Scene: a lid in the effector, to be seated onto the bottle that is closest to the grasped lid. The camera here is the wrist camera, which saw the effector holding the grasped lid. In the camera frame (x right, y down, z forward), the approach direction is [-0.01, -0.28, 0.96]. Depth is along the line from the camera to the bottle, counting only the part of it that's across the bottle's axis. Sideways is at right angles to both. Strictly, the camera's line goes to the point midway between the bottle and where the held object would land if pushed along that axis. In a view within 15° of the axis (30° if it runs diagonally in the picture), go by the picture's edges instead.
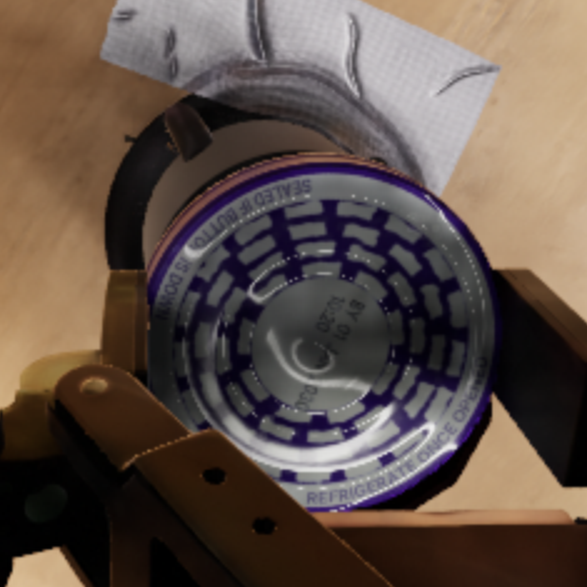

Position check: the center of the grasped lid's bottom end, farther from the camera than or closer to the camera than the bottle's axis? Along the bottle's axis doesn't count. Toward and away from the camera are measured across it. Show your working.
Leading end at [312, 332], bottle at [345, 403]
Gap along the axis ≈ 8.5 mm
Pushed straight on, it lands at [304, 316]
Its miss has a component of 96.0 px closer to the camera
Scale that way ≈ 4.61 px/mm
Offset = 96.0 / 4.61 = 20.8 mm
=> closer
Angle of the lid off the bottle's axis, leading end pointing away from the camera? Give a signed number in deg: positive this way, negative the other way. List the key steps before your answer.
Leading end at [312, 332]
10 mm back along its center line: [323, 349]
If it were straight, that would be at [322, 353]
The difference has a component of 3.3 px closer to the camera
At about 5.22 px/mm, that's 3.3 / 5.22 = 0.6 mm
Its tail end leans asin(0.6 / 10) = 3° that way, so its leading end points farther from the camera
=> 3
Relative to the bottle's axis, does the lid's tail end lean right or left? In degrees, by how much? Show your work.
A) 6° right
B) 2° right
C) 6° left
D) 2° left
Leading end at [312, 332]
10 mm back along its center line: [323, 349]
If it were straight, that would be at [322, 353]
The difference has a component of 2.4 px right
At about 5.72 px/mm, that's 2.4 / 5.72 = 0.4 mm
Its tail end leans asin(0.4 / 10) = 2° that way, so its leading end points left
=> B
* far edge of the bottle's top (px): [403, 519]
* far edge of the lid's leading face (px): [386, 479]
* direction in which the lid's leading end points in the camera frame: [-0.02, -0.20, 0.98]
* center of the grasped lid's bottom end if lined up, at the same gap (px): [355, 422]
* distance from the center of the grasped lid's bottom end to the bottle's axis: 20.9 mm
